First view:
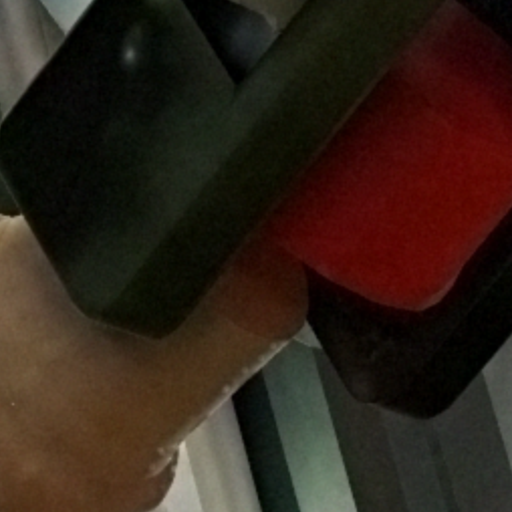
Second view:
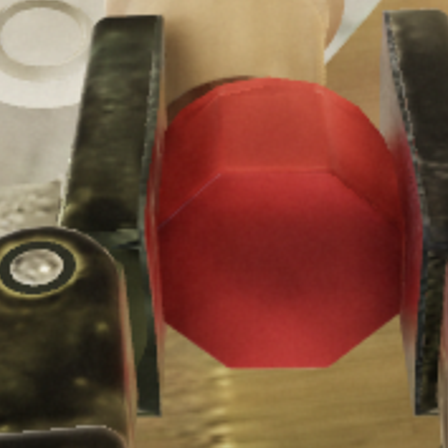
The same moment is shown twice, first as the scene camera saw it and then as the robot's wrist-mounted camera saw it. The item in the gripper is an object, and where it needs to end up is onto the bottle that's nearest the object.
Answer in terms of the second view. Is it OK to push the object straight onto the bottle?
No. Swing the object's tail end 2.5° right and 15.1° away from the camera, pivoting on its leading end. Shift the object 2.6 mm left. Then push it straight on.
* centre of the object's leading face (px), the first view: (311, 197)
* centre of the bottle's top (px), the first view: (227, 236)
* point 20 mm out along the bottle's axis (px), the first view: (426, 90)
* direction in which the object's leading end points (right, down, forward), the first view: [-0.58, 0.72, 0.38]
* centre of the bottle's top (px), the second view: (239, 136)
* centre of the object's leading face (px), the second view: (271, 179)
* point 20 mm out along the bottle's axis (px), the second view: (257, 297)
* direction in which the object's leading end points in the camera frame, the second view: [0.01, -0.51, 0.86]
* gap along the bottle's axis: 6.3 mm
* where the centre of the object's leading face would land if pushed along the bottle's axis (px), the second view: (265, 132)
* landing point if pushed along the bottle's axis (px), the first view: (249, 242)
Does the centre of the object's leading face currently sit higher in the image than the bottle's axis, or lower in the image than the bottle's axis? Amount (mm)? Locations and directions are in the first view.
1.3 mm lower
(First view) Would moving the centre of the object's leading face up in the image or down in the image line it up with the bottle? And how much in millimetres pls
1.3 mm up
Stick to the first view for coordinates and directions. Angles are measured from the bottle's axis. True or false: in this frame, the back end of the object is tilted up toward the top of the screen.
True
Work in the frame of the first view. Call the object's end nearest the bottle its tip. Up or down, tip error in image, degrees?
Down 13.8°
